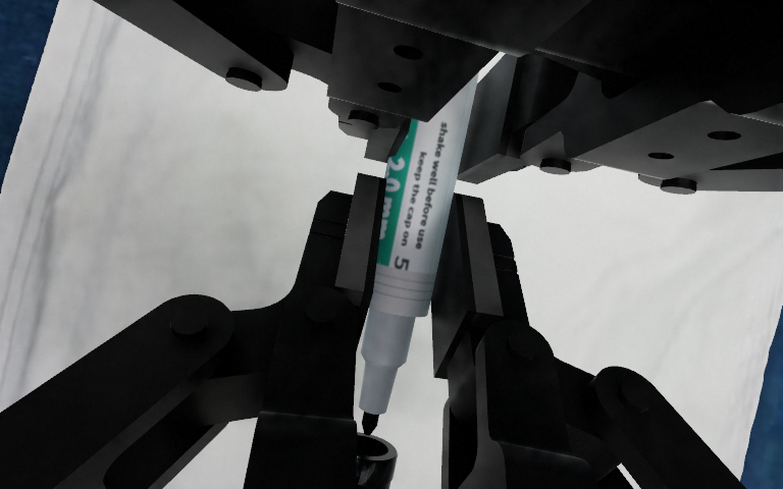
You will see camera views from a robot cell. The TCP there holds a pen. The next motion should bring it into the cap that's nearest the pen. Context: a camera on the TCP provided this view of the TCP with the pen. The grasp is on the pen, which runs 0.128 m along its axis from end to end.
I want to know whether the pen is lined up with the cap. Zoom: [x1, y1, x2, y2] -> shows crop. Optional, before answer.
[300, 319, 470, 489]
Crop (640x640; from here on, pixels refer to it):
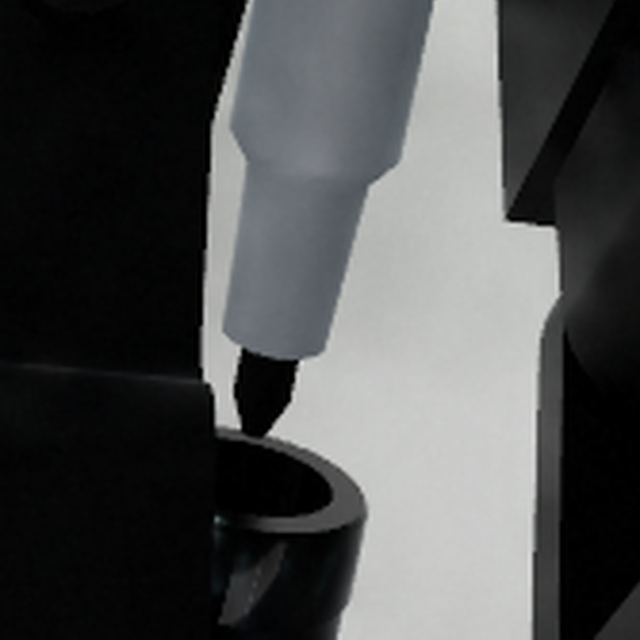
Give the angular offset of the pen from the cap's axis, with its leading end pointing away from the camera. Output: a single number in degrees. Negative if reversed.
6
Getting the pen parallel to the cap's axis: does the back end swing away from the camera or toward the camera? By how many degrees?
6° away
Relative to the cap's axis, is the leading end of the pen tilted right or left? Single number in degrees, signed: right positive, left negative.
0
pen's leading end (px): (253, 434)
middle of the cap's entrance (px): (243, 475)
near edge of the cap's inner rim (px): (235, 512)
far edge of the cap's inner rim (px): (250, 442)
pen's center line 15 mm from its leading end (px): (300, 209)
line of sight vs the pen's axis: 65°
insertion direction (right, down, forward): [-0.21, 0.98, -0.03]
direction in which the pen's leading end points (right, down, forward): [-0.20, 0.98, 0.07]
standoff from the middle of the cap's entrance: 2 mm
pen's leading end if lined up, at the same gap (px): (250, 442)
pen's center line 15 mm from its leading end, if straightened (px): (302, 203)
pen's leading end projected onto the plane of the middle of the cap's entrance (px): (246, 466)
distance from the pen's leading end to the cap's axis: 2 mm
